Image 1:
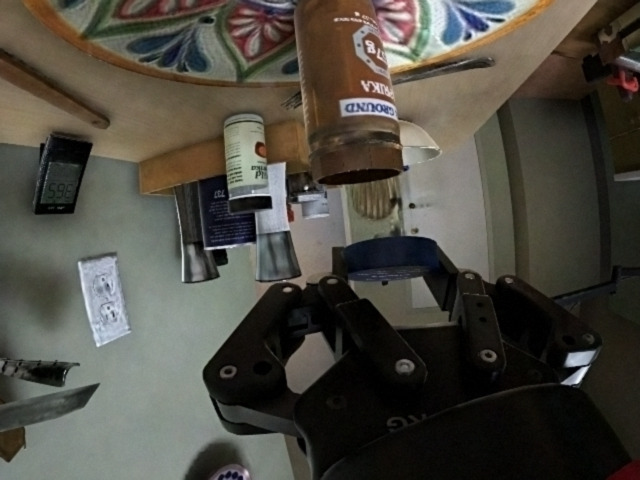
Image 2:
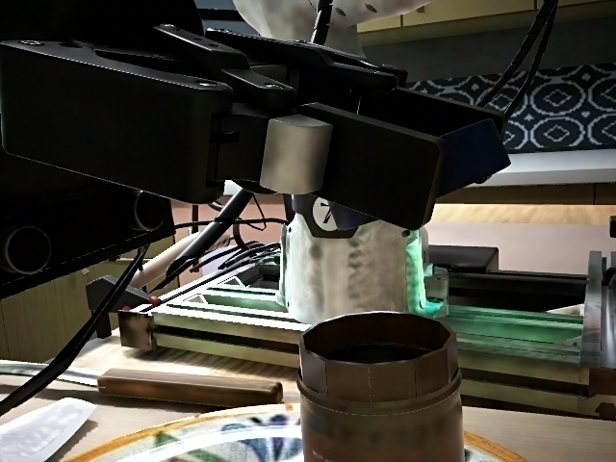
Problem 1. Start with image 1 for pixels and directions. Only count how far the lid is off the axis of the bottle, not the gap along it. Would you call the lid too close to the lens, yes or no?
No
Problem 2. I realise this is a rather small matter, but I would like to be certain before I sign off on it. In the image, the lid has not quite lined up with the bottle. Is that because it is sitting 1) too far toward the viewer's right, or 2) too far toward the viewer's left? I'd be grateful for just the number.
1
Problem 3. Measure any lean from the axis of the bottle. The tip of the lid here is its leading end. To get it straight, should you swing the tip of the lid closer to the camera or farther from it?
closer
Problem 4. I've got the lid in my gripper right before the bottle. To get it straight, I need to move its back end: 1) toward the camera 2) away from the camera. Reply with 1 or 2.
2
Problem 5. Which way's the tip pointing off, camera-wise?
Away from the camera.
